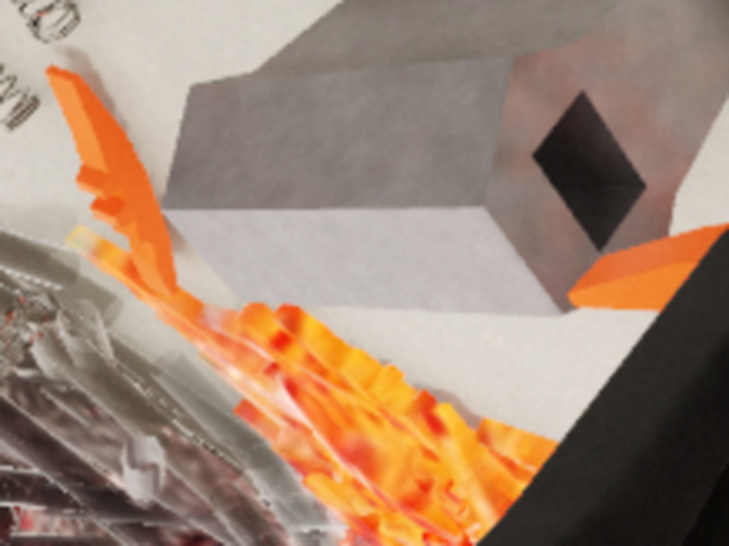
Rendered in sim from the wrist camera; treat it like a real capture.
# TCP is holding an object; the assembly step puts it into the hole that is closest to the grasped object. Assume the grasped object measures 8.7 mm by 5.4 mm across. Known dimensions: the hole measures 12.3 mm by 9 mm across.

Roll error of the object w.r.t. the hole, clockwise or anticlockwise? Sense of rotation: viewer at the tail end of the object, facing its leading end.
Clockwise
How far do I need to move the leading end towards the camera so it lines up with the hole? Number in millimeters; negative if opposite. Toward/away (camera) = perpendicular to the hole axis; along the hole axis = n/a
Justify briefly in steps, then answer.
Leading end at (587, 280), hole at (591, 171)
Gap along the axis ≈ 5.8 mm
Pushed straight in, it lands at (542, 278)
Its miss has a component of 49.2 px nearer to the camera
Scale that way ≈ 7.88 px/mm
Offset = 49.2 / 7.88 = 6.2 mm
Answer: -6.2
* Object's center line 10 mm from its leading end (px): (672, 281)
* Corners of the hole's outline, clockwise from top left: (582, 88), (647, 186), (599, 253), (531, 155)
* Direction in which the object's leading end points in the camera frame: [-0.76, -0.03, 0.65]
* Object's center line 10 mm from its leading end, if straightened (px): (671, 282)
